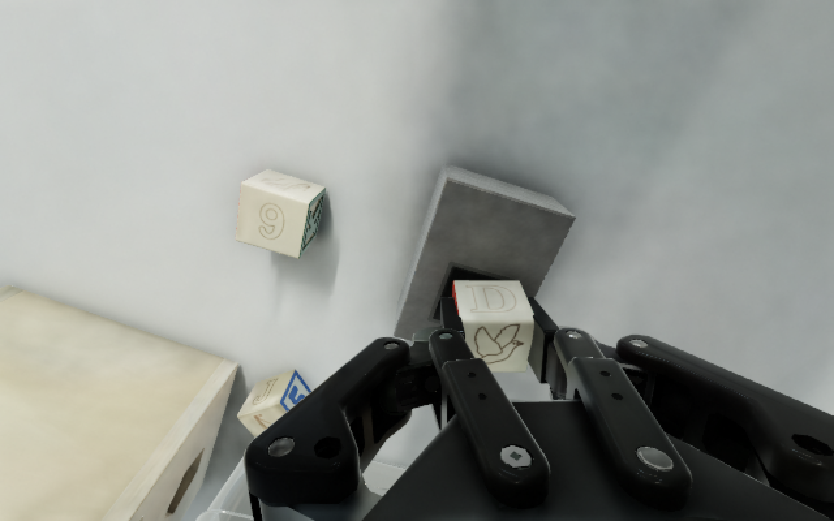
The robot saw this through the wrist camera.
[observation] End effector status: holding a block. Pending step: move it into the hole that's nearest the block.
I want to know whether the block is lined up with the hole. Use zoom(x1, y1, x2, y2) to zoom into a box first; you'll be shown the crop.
zoom(400, 200, 580, 380)
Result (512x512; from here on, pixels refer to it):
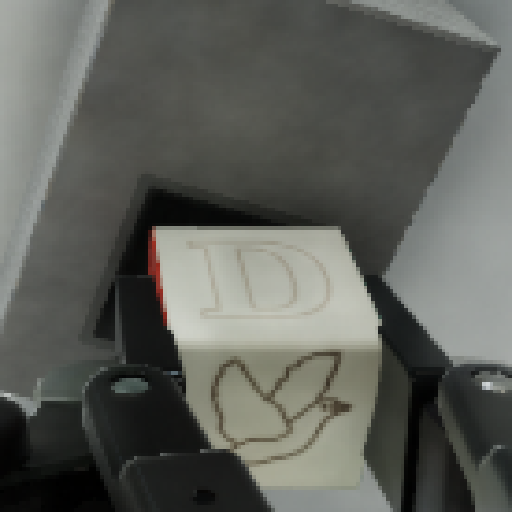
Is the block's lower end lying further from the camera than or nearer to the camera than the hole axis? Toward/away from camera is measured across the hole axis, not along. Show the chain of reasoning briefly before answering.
Leading end at [237, 297], hole at [207, 287]
Gap along the axis ≈ 1.7 mm
Pushed straight in, it lands at [235, 291]
Its miss has a component of 10.1 px further from the camera
Scale that way ≈ 4.99 px/mm
Offset = 10.1 / 4.99 = 2.0 mm
Answer: Further
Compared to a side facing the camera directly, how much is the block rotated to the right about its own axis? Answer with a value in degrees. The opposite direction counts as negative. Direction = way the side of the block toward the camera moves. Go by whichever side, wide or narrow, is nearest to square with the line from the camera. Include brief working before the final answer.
Across its leading end, its midline runs from [146, 297] to [327, 297]
Square to the camera, that would run from [149, 317] to [327, 276]
So it's rolled about 16° to the right
Answer: 16
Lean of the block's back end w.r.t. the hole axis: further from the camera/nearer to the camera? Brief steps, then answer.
If it were straight, the block would be seen about 33° from end-on
It's seen about 38° from end-on
Its back end leans 38 - 33 = 5° further from the camera, so its leading end points nearer to the camera
Answer: Further
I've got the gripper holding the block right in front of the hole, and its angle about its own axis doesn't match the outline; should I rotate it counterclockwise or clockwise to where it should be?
Rotate it 17° clockwise.
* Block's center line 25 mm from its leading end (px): [263, 399]
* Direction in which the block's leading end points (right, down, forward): [0.00, -0.50, 0.87]
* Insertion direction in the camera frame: [0.02, -0.42, 0.91]
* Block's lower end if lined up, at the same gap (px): [208, 293]
